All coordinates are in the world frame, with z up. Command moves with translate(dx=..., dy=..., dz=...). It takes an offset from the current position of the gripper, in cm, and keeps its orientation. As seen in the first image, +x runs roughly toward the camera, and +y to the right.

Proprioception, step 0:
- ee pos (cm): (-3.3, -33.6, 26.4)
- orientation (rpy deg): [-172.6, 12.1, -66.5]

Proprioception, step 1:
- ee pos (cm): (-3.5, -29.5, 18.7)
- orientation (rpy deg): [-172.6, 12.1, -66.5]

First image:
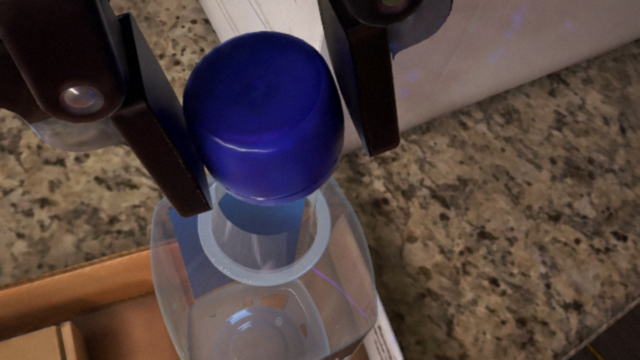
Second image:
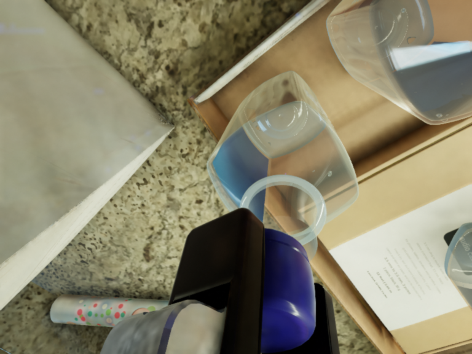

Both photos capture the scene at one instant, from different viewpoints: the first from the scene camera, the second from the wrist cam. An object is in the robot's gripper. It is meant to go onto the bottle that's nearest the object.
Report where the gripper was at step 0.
(-3.3, -33.6, 26.4)
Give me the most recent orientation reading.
[-172.6, 12.1, -66.5]
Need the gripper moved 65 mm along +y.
translate(dx=0.0, dy=6.5, dz=0.0)
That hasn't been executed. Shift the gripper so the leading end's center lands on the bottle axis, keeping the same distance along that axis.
translate(dx=0.7, dy=-0.1, dz=0.0)
